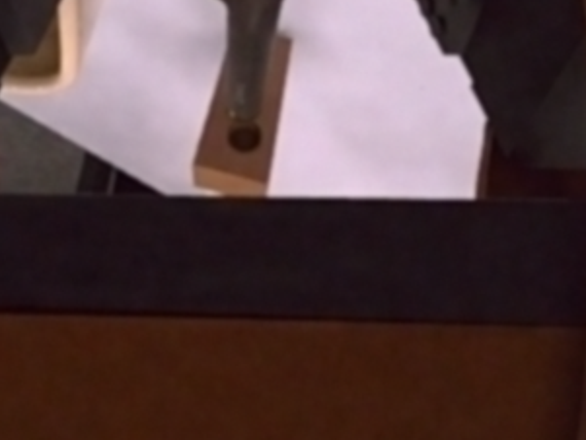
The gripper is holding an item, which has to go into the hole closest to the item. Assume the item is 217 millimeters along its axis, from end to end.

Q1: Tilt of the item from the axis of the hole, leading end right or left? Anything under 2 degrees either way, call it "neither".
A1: neither
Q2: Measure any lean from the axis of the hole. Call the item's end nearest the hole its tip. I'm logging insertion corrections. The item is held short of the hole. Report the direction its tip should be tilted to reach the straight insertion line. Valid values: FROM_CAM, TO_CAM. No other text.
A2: TO_CAM
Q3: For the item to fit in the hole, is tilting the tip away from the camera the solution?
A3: No
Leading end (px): (243, 106)
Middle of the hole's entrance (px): (244, 135)
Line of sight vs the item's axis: 21 degrees
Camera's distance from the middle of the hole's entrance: 26.3 cm
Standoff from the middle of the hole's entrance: 25.9 mm
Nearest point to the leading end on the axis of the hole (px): (246, 112)
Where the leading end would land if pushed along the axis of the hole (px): (241, 129)
